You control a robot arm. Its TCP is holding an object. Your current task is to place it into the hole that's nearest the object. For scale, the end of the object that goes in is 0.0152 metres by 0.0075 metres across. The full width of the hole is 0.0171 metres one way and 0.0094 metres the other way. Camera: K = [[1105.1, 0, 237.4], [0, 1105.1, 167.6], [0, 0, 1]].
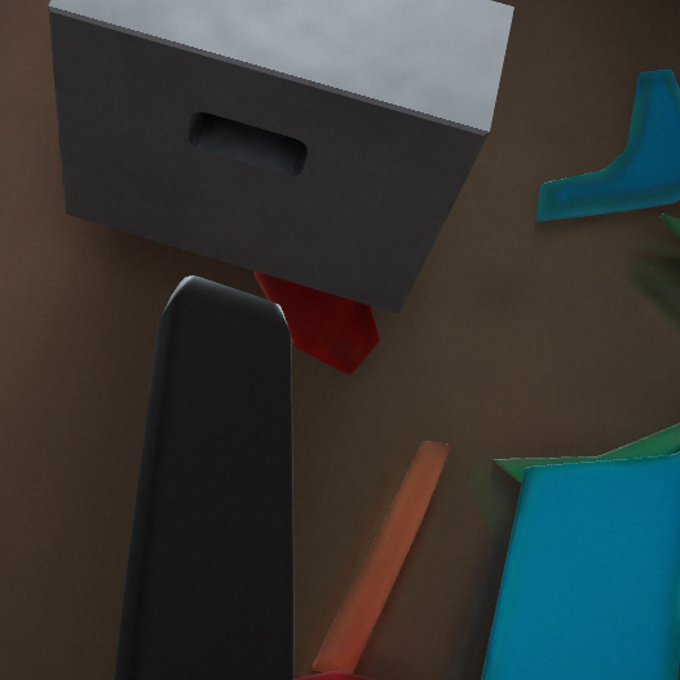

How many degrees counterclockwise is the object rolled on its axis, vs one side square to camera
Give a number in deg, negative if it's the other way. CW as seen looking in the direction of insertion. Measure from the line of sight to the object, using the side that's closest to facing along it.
-23

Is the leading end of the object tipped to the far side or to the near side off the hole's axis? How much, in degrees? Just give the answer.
far side, 15 degrees

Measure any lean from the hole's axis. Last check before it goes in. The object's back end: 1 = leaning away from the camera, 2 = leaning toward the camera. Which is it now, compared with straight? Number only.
2

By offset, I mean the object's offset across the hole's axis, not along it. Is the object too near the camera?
Yes

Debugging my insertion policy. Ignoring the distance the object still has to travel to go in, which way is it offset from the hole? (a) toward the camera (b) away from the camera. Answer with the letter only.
a

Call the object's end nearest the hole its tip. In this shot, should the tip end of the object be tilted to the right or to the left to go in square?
It should be tilted to the right.

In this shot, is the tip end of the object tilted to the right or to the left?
It's tilted to the left.

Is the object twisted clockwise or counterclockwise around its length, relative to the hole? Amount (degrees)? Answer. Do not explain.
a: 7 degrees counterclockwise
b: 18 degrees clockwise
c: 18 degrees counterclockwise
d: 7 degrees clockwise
b

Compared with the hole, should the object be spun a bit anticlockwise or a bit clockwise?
anticlockwise

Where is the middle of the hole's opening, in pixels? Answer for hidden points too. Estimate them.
(247, 144)

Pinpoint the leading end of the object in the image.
(226, 304)

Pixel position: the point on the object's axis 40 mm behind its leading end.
(206, 643)

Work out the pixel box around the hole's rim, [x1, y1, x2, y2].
[187, 108, 310, 179]

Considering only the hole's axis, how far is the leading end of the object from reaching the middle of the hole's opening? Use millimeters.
30 mm

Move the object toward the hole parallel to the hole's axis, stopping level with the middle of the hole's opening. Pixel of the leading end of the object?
(290, 107)
